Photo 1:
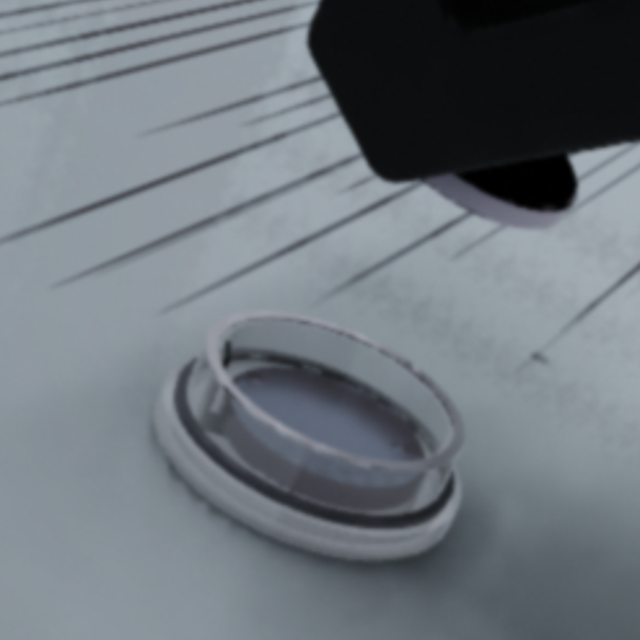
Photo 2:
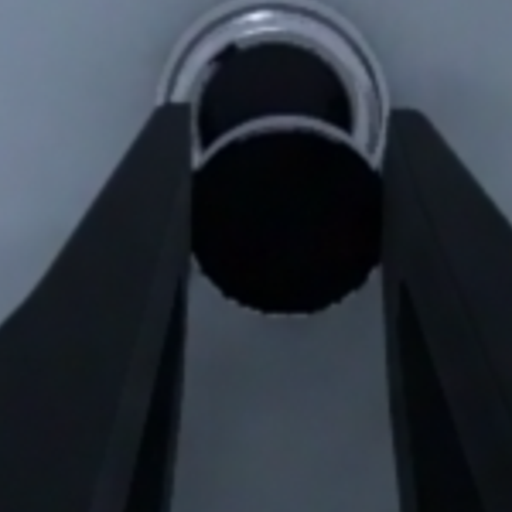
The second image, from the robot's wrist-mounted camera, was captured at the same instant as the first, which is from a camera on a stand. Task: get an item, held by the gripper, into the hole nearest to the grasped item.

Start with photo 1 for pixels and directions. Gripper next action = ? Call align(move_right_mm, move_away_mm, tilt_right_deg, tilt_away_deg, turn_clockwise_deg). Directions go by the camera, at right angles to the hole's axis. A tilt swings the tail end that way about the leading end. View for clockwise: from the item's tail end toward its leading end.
align(-1.9, 0.5, -9, 6, 0)
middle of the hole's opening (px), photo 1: (337, 386)
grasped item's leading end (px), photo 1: (462, 158)
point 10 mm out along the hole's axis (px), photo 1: (377, 294)
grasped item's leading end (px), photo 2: (286, 207)
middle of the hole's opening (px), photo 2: (274, 123)
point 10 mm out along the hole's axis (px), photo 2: (277, 146)
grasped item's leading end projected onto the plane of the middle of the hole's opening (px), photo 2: (276, 139)
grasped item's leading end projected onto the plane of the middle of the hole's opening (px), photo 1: (355, 397)
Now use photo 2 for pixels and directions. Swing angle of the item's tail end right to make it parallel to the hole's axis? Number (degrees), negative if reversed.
+1
